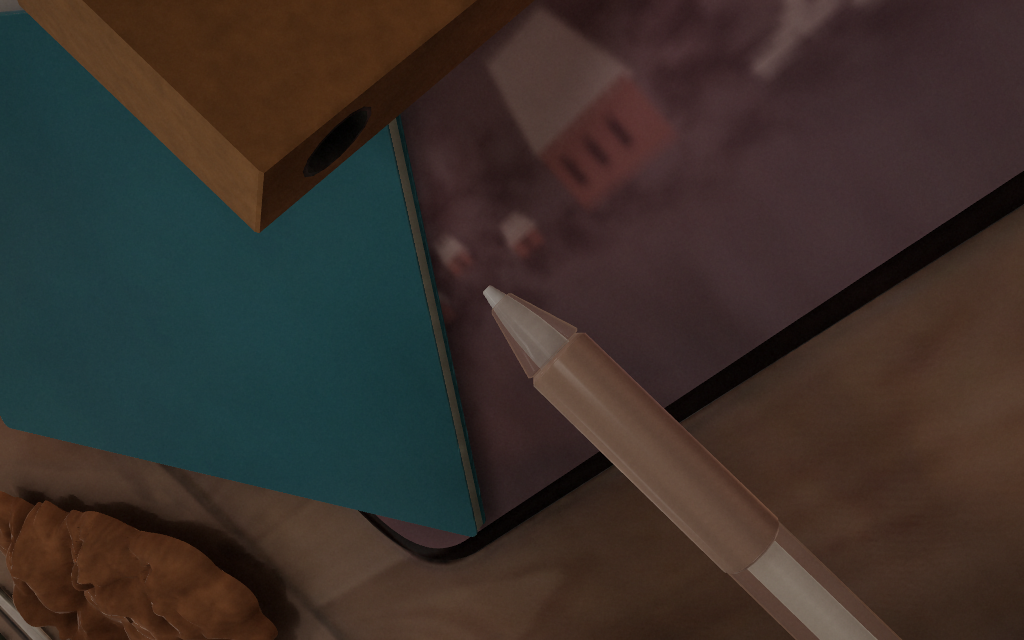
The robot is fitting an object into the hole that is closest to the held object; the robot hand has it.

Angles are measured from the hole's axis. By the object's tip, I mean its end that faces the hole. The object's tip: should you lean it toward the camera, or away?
toward

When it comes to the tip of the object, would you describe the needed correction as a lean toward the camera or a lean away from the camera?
Toward

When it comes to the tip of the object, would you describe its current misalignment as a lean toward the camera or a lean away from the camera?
Away

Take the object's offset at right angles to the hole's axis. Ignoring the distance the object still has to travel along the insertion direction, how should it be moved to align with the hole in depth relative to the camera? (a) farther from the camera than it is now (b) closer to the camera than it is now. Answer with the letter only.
b
